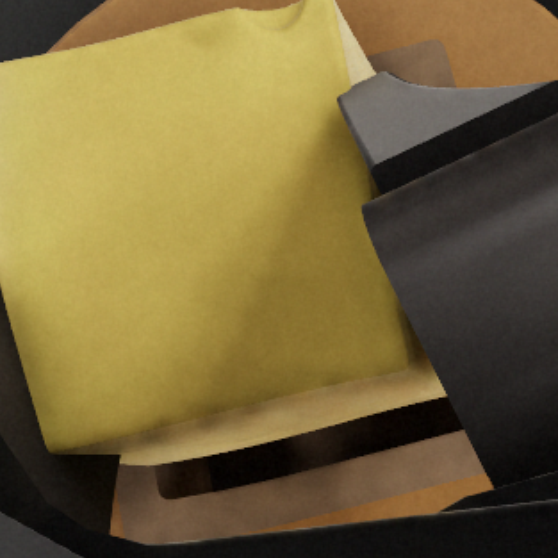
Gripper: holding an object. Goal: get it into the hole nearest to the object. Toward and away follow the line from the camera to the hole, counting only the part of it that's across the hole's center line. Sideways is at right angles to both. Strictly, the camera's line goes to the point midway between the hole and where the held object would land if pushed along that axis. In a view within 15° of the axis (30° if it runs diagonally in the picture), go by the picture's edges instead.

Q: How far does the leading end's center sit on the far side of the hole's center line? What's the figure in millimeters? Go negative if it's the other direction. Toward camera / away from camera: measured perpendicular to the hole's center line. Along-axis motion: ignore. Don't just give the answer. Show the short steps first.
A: Leading end at [268, 272], hole at [290, 288]
Gap along the axis ≈ 0.6 mm
Pushed straight in, it lands at [269, 273]
Its miss has a component of 25.1 px farther from the camera
Scale that way ≈ 9.1 px/mm
Offset = 25.1 / 9.1 = 2.8 mm
Final answer: +2.8
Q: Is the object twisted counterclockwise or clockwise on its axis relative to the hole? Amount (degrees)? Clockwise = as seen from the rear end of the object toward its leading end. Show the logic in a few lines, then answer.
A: Across its leading end, its midline runs from [236, 120] to [302, 434]
Matched to the hole, that would run from [235, 120] to [303, 434]
So it's rolled about 0°
Final answer: 0°
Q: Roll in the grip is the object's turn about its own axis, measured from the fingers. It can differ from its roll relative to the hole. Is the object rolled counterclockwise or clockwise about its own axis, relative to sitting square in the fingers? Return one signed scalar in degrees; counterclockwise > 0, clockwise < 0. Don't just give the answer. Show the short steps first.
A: Across its leading end, its midline runs from [236, 120] to [302, 434]
Square in the fingers, that would run from [209, 130] to [332, 424]
So it's rolled about 11° clockwise
Final answer: -11
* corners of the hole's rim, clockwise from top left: [98, 166], [413, 78], [502, 424], [161, 505]
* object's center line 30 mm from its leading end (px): [188, 224]
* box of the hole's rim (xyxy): [98, 78, 502, 505]
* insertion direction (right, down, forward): [0.23, 0.25, 0.94]
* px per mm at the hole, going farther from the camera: 9.1
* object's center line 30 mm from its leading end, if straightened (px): [185, 224]
